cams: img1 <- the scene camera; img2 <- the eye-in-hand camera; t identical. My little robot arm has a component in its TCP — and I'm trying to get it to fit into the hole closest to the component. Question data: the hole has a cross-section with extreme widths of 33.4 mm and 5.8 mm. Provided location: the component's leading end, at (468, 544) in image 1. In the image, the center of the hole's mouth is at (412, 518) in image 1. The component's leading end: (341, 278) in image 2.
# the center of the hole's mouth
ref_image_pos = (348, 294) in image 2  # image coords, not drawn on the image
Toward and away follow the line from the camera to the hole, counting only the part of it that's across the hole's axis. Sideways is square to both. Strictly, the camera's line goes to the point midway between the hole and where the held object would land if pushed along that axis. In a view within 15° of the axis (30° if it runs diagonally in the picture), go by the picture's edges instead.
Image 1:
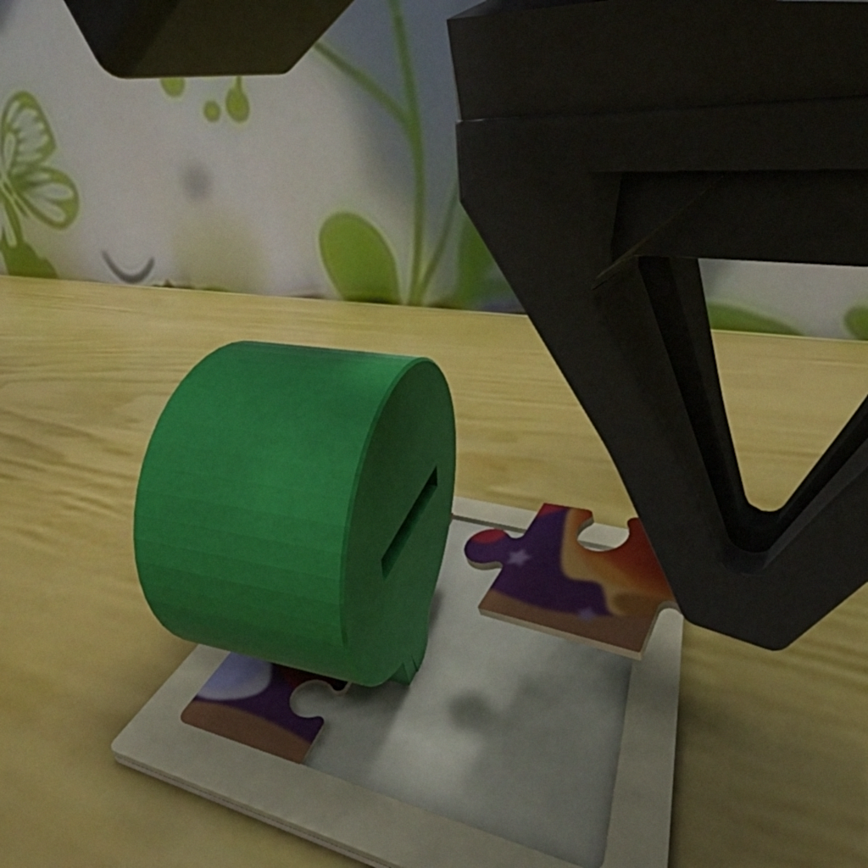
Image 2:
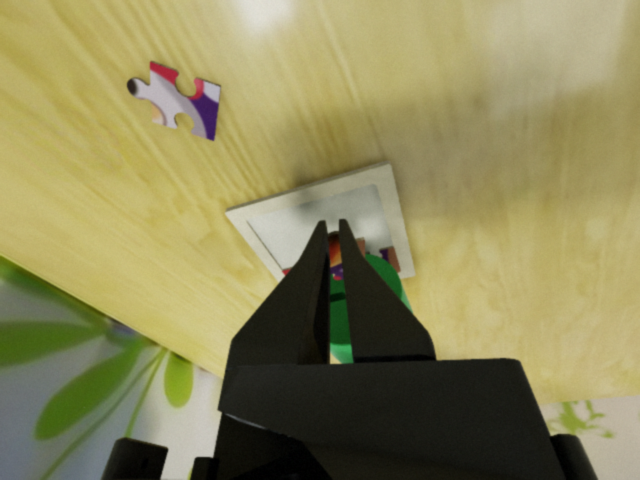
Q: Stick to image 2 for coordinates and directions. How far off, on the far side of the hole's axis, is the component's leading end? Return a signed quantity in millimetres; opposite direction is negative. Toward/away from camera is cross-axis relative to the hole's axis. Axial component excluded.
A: +4
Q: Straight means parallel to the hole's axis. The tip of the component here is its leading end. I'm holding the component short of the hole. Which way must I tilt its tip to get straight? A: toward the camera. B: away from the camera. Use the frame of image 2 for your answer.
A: A
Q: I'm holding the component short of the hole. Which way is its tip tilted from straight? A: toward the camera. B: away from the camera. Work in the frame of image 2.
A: B
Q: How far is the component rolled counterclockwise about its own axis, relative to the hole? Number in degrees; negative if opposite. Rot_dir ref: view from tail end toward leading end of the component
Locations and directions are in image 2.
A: +8
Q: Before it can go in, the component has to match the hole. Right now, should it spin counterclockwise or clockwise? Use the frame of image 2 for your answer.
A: clockwise
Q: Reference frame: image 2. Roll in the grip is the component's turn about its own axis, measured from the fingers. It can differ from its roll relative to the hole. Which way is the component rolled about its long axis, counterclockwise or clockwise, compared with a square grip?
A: Counterclockwise
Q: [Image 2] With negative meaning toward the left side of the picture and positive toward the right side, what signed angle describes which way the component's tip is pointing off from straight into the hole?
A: -10°
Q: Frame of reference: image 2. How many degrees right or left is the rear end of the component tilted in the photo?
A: 10° right.
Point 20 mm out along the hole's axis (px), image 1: (508, 535)
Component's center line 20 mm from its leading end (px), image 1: (559, 564)
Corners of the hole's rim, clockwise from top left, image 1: (436, 464), (437, 486), (383, 584), (381, 559)
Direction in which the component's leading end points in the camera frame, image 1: [-0.81, -0.08, 0.58]
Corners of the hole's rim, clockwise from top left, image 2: (324, 295), (374, 284), (375, 292), (324, 303)
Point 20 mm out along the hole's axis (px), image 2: (337, 276)
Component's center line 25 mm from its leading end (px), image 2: (338, 258)
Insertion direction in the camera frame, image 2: [0.39, 0.64, 0.66]
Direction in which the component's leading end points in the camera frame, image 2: [0.13, 0.54, 0.83]
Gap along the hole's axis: 12 mm
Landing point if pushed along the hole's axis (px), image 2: (347, 288)
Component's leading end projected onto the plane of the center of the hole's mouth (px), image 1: (414, 535)
